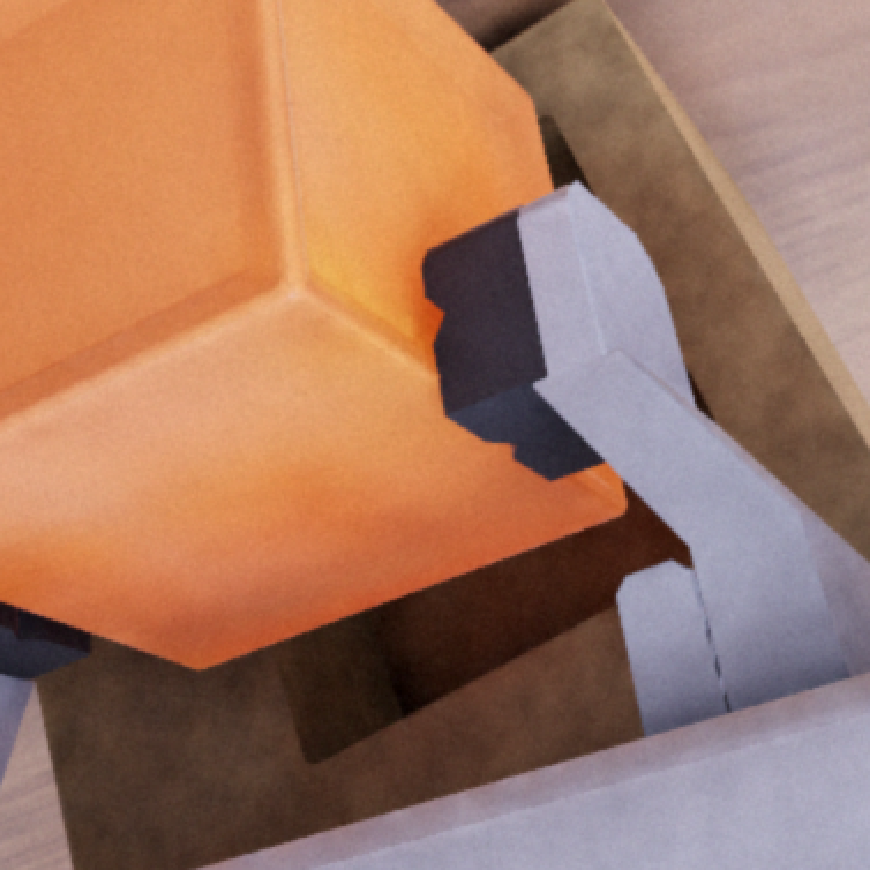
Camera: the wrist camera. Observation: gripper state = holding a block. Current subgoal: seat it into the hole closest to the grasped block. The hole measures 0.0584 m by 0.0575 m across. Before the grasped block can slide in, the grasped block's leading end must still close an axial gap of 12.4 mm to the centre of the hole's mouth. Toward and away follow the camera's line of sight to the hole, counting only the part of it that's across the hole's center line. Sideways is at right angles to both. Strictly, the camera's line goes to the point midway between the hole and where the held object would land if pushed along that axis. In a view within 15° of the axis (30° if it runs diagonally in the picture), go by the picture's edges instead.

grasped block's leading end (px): x=372, y=375
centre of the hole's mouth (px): x=435, y=420
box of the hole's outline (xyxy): [179, 111, 769, 769]
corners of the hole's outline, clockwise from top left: x=179, y=343, x=549, y=111, x=769, y=522, x=307, y=769
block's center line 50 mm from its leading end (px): x=63, y=178
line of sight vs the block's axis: 41°
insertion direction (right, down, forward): [0.48, 0.41, 0.78]
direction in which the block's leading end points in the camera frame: [0.56, 0.46, 0.68]
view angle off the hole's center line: 30°
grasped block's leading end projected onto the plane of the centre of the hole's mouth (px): x=421, y=405

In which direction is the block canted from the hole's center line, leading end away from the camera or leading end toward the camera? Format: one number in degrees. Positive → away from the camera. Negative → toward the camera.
-8

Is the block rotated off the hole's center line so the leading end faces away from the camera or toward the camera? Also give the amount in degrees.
toward, 8°

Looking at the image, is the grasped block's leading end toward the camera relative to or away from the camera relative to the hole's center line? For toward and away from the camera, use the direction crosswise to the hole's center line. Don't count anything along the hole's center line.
away

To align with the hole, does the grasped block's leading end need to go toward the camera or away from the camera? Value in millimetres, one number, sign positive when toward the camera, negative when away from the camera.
2.8

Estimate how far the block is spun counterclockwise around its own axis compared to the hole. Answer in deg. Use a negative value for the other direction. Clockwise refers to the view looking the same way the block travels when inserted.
-10

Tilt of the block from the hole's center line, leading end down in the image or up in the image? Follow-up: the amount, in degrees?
down, 1°
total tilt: 8°
